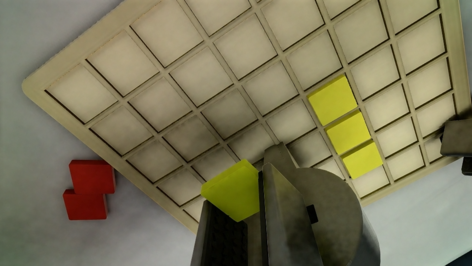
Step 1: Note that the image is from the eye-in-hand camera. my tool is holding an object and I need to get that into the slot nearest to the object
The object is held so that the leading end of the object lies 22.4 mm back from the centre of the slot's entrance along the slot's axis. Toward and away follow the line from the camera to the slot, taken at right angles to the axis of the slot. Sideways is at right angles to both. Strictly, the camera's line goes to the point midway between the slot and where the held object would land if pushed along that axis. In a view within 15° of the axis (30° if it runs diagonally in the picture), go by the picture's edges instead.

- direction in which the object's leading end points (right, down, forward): [0.65, 0.63, 0.43]
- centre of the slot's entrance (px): x=287, y=222
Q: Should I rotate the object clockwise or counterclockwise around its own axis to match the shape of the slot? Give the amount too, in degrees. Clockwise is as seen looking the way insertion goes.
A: counterclockwise, 1°
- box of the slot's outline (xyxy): [259, 204, 318, 241]
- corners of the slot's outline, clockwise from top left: x=259, y=223, x=313, y=204, x=318, y=221, x=261, y=241
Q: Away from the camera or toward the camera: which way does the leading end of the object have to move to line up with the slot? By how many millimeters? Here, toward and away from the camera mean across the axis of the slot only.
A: away, 1.3 mm
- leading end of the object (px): x=258, y=207
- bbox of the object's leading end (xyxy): [237, 191, 281, 223]
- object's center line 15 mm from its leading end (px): x=237, y=189
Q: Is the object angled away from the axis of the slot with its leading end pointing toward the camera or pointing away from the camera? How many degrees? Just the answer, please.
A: toward, 6°
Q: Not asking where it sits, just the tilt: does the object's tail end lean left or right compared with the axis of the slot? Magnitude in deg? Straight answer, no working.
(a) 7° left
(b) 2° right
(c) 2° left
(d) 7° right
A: a
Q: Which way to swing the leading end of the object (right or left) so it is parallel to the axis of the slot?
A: left
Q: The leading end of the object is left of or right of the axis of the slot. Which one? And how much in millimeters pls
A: left, 5.8 mm
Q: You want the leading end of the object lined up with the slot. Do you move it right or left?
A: right
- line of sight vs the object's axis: 51°
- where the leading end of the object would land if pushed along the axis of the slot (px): x=280, y=232
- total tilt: 9°
